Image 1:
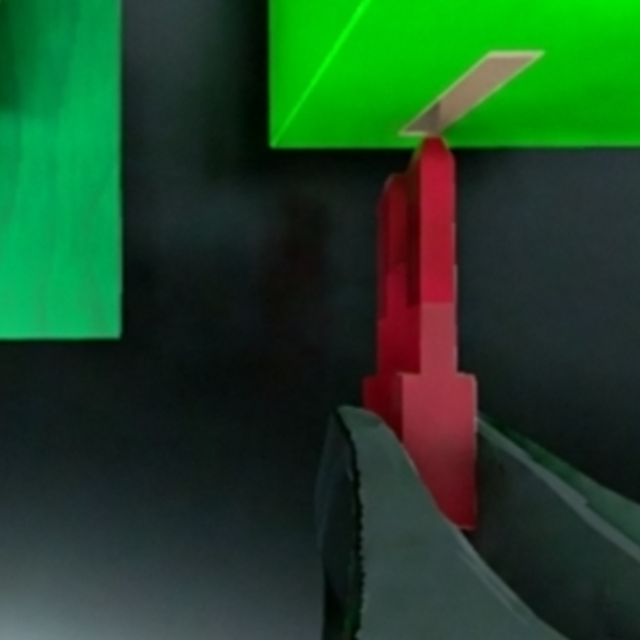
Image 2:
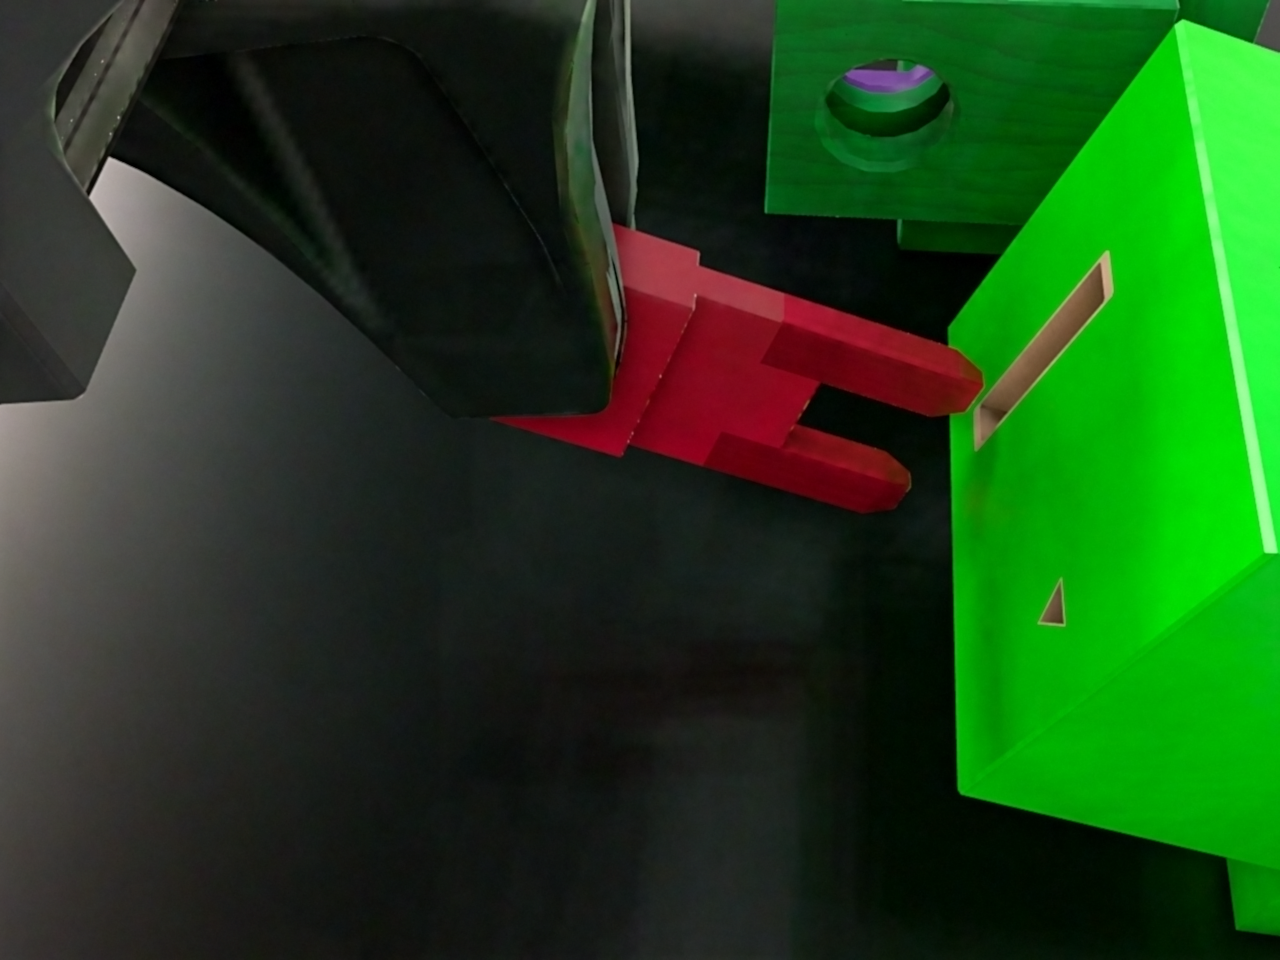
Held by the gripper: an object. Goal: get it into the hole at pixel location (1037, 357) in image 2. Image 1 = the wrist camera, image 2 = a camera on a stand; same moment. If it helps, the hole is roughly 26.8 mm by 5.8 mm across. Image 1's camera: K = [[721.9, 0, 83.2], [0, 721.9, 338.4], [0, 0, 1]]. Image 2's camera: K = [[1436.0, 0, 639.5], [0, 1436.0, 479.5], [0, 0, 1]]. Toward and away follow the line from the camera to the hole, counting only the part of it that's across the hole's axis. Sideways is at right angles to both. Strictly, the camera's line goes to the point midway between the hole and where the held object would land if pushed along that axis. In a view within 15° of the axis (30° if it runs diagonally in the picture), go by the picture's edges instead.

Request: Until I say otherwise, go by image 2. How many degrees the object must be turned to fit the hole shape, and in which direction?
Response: 7° clockwise
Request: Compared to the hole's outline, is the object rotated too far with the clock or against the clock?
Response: against
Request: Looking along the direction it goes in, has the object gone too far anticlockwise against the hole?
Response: Yes
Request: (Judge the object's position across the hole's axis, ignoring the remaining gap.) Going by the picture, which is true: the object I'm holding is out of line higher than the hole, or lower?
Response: lower
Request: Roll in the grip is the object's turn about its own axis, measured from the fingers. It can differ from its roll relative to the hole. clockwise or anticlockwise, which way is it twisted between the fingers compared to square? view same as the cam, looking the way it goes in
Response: anticlockwise
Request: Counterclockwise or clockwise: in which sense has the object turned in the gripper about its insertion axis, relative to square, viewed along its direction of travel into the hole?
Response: Counterclockwise
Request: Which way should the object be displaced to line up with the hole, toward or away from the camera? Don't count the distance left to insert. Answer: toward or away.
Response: toward
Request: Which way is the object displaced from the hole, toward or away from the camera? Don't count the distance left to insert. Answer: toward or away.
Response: away
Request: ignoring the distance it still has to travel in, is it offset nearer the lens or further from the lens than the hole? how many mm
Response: further from the lens, 13.2 mm
